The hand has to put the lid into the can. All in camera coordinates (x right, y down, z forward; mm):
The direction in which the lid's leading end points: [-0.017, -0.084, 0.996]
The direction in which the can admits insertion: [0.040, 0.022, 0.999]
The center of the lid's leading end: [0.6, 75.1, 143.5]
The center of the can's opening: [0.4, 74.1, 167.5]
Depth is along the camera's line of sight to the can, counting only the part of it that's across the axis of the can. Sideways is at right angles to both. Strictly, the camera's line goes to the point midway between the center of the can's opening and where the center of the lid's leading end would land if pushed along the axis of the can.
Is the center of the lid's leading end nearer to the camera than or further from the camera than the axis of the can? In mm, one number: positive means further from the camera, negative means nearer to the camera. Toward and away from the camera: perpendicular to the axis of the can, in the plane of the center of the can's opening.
1.4
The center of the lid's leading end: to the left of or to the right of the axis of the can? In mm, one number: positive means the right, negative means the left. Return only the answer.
1.3
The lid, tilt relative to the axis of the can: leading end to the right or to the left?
left
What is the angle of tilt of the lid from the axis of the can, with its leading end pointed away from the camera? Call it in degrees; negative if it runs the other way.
-5.8
